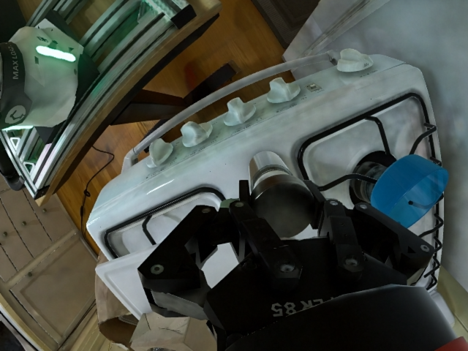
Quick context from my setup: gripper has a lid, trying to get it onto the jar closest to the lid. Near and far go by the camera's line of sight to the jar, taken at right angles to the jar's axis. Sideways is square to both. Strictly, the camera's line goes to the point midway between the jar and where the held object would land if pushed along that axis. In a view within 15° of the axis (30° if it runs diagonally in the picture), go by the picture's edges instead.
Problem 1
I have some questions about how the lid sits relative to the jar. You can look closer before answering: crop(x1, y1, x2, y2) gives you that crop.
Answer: crop(220, 120, 340, 240)
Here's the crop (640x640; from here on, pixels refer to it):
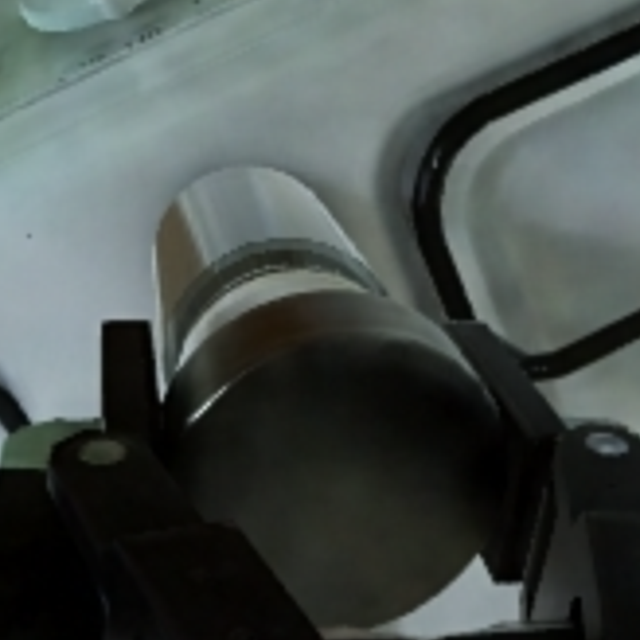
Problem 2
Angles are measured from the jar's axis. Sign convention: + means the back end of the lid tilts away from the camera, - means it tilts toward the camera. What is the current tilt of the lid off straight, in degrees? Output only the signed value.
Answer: +7
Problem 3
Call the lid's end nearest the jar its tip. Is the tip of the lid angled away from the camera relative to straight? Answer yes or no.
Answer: no
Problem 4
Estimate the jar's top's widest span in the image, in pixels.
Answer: 244 px
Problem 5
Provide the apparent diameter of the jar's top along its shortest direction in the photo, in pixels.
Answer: 224 px
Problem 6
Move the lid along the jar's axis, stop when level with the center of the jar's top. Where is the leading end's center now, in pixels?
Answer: (286, 355)
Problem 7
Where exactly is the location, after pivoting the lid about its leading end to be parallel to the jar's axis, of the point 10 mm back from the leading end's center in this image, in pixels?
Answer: (329, 475)
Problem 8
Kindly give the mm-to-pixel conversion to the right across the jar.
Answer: 6.3
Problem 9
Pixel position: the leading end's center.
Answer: (317, 442)
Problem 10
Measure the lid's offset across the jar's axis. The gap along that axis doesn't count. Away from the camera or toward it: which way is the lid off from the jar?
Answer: toward
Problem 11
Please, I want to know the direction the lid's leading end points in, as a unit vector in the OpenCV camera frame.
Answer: [-0.01, -0.38, 0.92]
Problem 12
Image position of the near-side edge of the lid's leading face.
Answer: (265, 299)
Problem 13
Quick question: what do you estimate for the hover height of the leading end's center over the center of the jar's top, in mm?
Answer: 34.6 mm
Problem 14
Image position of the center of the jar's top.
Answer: (299, 398)
